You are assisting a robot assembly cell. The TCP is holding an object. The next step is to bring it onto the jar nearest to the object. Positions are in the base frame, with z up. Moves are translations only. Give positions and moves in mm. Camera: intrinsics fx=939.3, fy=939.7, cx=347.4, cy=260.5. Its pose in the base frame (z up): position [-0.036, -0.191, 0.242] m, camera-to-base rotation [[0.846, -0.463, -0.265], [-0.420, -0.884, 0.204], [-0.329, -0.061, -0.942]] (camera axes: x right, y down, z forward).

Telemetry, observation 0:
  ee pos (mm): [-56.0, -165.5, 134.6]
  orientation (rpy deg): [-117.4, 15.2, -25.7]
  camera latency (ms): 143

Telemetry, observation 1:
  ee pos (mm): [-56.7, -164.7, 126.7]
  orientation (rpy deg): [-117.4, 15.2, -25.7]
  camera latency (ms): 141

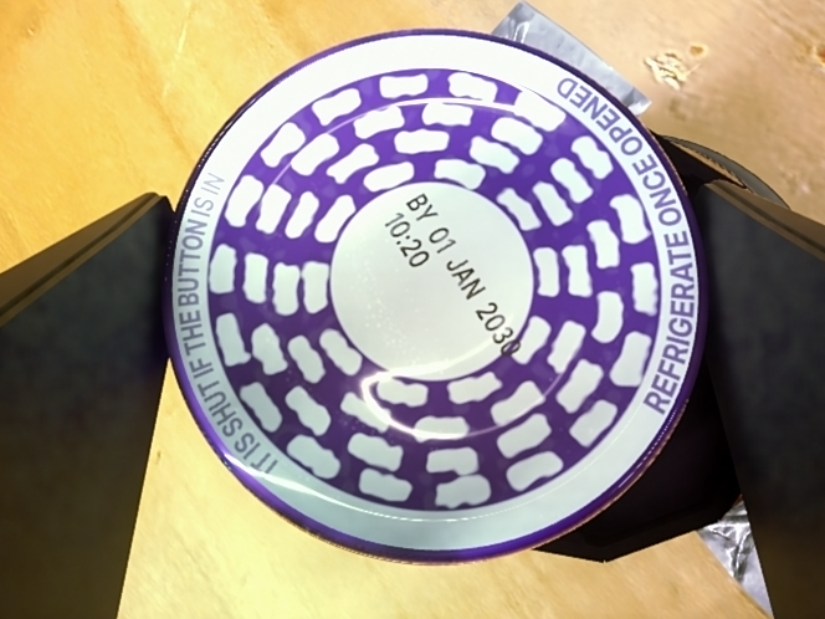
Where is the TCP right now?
[-56.7, -164.7, 126.7]
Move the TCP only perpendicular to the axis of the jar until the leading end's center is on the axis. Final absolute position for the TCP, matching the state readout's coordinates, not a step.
[-45.7, -176.7, 126.7]
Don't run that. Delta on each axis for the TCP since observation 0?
[-0.7, 0.8, -7.9]
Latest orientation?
[-117.4, 15.2, -25.7]
